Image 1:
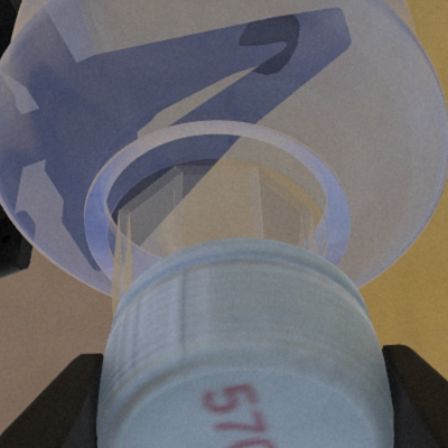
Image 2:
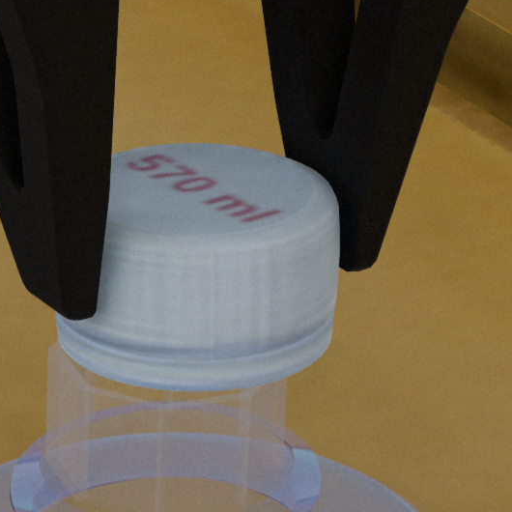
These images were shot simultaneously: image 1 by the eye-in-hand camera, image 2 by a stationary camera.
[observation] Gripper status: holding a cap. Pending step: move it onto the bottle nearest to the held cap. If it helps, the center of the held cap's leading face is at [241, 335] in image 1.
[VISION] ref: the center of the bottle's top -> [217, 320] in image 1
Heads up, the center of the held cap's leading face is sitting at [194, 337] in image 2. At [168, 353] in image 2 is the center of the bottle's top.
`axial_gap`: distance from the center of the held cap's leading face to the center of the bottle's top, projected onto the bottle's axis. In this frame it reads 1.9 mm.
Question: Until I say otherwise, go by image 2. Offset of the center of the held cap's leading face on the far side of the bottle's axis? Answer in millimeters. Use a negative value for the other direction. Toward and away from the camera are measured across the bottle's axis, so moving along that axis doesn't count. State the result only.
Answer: 1
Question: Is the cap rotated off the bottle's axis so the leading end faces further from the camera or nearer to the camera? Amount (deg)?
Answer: Nearer, 4 deg
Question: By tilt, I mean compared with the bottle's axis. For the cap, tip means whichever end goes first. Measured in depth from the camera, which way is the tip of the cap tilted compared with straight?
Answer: Toward the camera
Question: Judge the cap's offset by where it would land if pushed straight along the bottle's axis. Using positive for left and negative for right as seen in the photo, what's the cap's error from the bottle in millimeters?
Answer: -3 mm
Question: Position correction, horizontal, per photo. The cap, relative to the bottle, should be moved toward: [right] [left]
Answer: Left
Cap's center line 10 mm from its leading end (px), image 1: [243, 398]
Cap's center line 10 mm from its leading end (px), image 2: [194, 257]
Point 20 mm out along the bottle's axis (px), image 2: [173, 197]
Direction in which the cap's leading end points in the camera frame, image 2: [0.00, 0.92, 0.39]
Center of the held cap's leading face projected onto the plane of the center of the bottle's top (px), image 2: [193, 351]
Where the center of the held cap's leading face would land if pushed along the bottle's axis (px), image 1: [240, 324]
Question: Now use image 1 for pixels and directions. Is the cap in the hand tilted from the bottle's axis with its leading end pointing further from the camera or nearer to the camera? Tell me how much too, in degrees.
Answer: Further, 4 deg
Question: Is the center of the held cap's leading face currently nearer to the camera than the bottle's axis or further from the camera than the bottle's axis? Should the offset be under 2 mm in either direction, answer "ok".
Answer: ok
